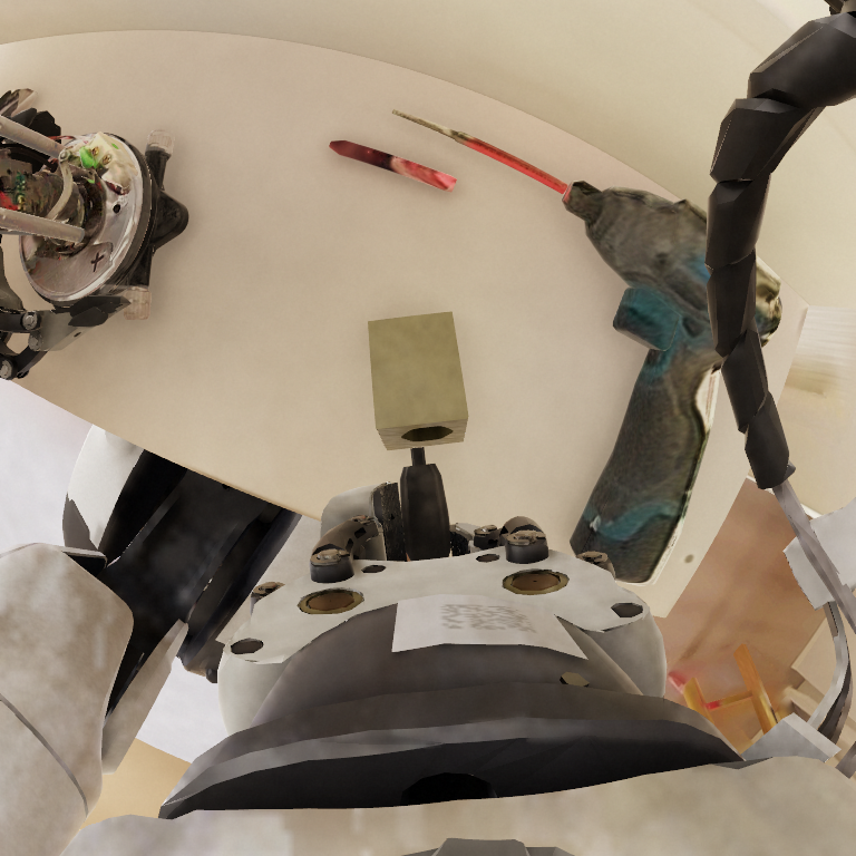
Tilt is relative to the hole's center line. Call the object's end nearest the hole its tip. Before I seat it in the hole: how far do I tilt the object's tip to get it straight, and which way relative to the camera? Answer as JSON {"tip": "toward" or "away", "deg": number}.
{"tip": "away", "deg": 12}

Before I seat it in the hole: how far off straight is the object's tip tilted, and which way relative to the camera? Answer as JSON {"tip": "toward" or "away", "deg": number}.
{"tip": "toward", "deg": 12}

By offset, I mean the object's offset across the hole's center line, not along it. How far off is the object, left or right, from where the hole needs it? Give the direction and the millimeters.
4.6 mm left

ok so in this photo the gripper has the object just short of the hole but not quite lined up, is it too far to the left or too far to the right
too far to the left
